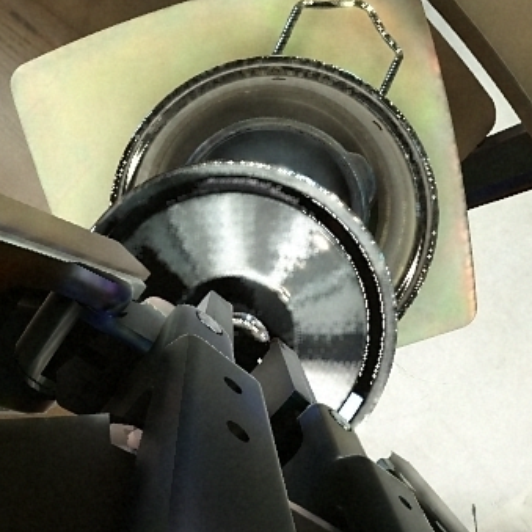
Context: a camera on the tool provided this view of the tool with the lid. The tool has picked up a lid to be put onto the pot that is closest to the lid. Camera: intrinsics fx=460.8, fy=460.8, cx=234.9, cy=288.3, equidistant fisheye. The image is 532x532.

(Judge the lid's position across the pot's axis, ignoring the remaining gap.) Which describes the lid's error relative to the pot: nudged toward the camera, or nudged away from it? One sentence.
It's nudged away from the camera.
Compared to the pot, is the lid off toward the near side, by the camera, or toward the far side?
Toward the far side, 25.1 mm.
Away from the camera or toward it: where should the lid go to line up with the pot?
Toward it
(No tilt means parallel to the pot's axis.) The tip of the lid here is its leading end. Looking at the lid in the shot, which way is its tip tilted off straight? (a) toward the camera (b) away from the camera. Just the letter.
b
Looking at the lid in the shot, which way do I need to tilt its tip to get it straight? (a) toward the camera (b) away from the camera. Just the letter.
a
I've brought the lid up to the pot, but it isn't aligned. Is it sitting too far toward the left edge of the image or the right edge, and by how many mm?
The left edge, 18.2 mm
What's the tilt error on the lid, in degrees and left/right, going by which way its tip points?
6.8° left
